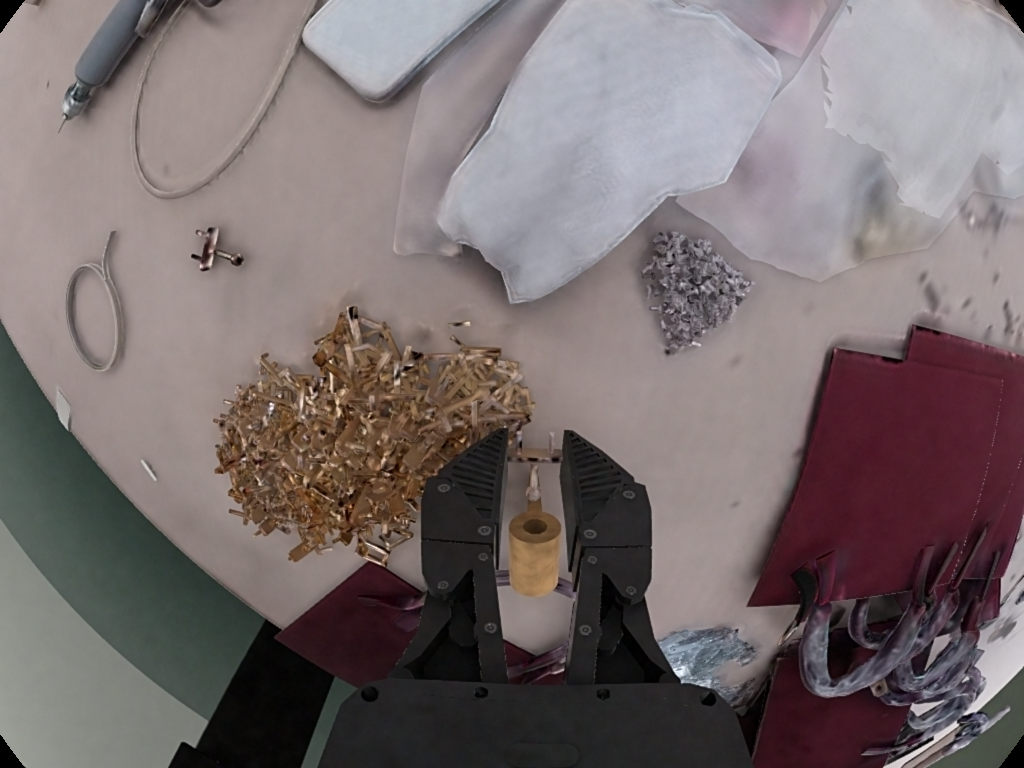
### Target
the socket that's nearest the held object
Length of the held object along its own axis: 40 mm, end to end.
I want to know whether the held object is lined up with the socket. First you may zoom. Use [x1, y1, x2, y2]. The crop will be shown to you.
[460, 440, 580, 560]
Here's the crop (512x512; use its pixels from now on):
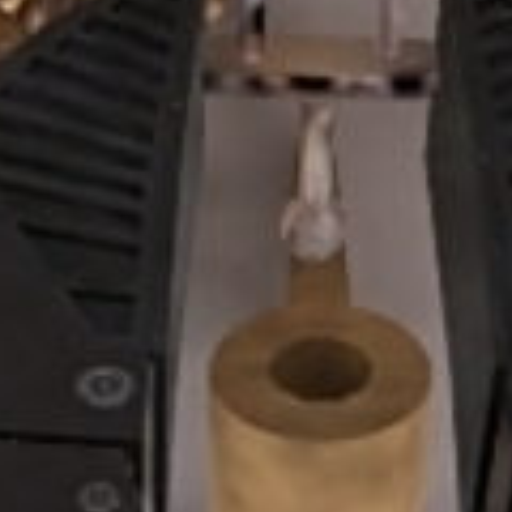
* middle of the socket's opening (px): [320, 369]
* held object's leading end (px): [313, 251]
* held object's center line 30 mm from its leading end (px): [320, 45]
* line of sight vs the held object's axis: 48.9°
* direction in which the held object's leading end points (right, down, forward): [0.00, 0.90, 0.43]
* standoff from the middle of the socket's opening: 3 mm
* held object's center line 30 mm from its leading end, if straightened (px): [317, 31]
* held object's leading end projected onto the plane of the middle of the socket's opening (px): [313, 274]
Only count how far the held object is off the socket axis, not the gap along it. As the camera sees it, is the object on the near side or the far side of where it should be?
the far side
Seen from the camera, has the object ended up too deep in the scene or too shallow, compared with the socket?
Too deep
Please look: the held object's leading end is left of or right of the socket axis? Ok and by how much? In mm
left, 1 mm
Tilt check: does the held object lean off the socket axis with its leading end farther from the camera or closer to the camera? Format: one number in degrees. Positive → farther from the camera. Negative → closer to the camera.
5.3
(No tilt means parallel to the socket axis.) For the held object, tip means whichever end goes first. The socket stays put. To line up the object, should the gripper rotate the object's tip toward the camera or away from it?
Rotate the tip 5.3° toward the camera.
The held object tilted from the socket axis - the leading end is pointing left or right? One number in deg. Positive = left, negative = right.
0.8
